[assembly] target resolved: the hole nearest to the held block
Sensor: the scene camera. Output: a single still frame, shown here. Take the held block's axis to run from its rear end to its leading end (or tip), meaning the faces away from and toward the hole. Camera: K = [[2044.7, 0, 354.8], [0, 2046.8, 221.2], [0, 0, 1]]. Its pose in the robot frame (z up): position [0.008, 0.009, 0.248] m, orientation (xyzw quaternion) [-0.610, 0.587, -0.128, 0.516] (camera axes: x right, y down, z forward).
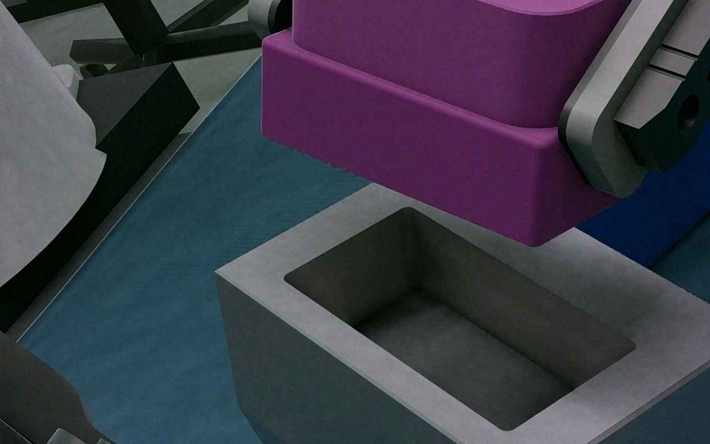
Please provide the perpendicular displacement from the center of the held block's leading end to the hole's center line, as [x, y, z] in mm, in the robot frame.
[-1.5, 0.7, 0.3]
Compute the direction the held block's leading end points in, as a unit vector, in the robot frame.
[-0.18, 0.44, -0.88]
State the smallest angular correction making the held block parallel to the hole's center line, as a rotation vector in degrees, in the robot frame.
[-5, -9, -4]
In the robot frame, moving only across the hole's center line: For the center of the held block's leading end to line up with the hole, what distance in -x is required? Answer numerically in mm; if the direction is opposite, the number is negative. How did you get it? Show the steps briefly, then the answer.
Move right ≈ -1.2 mm, along [0.30, -0.89, -0.35]
Move away from the camera ≈ -1.2 mm, along [0.95, 0.28, 0.11]
x: -1.2 × 0.3 + -1.2 × 0.95 = -1.5 mm
=> 1.5
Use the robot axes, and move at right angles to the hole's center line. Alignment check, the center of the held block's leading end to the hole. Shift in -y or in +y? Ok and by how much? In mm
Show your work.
Move right ≈ -1.2 mm, along [0.30, -0.89, -0.35]
Move away from the camera ≈ -1.2 mm, along [0.95, 0.28, 0.11]
y: -1.2 × -0.89 + -1.2 × 0.28 = 0.7 mm
=> 0.7 mm +y
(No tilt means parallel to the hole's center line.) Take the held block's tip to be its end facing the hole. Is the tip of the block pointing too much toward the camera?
Yes
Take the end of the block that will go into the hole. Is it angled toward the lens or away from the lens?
Toward the lens
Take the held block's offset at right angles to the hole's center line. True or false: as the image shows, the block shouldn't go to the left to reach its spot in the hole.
False
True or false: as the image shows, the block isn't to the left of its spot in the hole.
True
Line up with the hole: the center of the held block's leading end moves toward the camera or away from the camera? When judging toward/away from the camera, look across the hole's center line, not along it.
Toward
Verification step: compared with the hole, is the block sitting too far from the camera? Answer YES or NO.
YES
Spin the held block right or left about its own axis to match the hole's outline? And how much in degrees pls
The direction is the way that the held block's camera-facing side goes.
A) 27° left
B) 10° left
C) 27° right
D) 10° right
B
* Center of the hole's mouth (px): [453, 310]
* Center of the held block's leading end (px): [446, 162]
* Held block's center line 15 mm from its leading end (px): [450, 83]
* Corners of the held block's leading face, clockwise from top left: [257, 135], [370, 86], [643, 189], [535, 250]
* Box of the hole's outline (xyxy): [279, 204, 640, 434]
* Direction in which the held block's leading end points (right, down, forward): [-0.03, 0.89, 0.46]
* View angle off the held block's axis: 64°
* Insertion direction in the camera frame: [0.10, 0.81, 0.58]
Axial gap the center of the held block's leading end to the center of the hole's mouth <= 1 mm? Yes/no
No
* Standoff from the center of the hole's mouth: 32.4 mm
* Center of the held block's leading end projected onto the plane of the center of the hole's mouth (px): [459, 306]
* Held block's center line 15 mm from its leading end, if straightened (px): [439, 90]
